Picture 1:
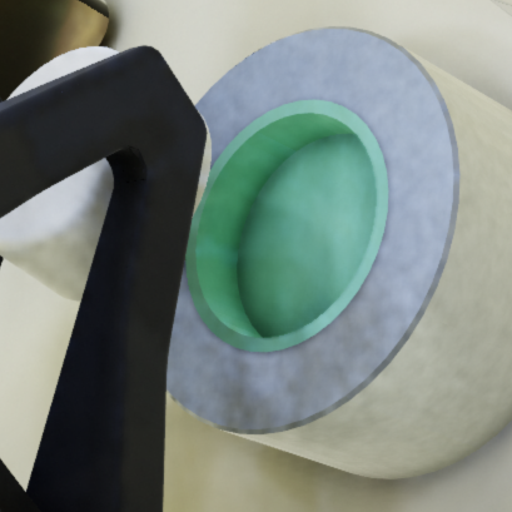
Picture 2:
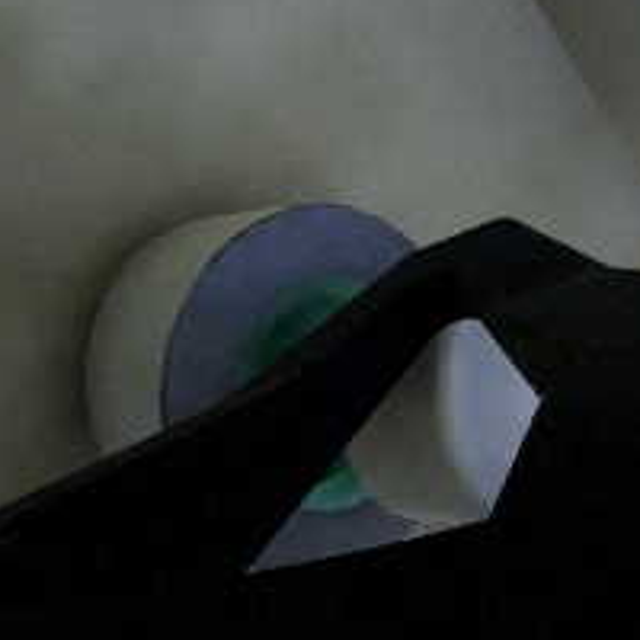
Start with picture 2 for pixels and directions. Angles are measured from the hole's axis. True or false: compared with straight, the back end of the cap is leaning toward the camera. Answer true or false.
false
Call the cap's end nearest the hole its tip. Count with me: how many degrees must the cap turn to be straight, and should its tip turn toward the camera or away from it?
6 degrees, away from the camera.
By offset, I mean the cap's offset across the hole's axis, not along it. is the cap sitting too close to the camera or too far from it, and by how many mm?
too close to the camera, 6.8 mm
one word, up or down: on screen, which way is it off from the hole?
up
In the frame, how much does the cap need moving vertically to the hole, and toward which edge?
1.0 mm, toward the bottom edge
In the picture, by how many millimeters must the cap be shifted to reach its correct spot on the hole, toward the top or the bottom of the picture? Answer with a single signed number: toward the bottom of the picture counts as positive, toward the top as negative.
+1.0 mm
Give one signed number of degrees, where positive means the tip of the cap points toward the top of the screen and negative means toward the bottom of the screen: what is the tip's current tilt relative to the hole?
-9
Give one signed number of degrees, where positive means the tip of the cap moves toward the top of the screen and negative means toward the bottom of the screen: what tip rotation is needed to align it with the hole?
9
